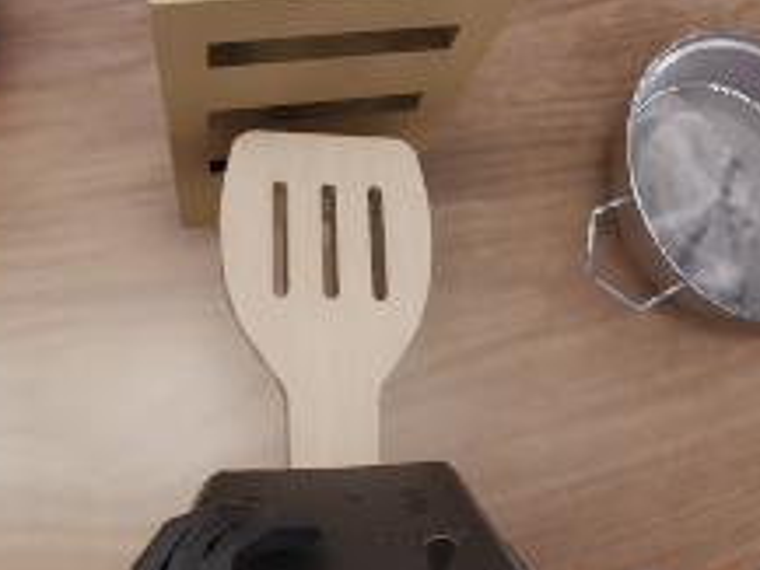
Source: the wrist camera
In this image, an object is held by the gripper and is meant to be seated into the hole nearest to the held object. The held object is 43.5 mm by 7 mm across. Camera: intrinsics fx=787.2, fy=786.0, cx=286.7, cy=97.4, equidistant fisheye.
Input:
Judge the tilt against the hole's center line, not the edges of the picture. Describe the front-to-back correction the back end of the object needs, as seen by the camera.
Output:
Leaning away from the camera
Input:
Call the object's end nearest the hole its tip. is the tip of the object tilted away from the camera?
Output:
yes
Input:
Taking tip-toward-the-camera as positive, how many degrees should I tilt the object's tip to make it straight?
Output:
3 degrees
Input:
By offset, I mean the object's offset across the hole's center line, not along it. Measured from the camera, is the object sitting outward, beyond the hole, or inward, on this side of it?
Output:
Outward
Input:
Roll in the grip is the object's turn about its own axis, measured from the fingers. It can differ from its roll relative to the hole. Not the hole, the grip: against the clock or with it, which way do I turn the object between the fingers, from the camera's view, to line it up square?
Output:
against
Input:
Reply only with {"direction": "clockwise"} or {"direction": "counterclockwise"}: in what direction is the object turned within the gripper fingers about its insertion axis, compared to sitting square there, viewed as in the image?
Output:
{"direction": "clockwise"}
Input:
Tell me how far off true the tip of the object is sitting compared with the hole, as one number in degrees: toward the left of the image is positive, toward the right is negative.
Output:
-7°
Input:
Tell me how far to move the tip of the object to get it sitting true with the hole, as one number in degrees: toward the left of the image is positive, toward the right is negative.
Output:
7°
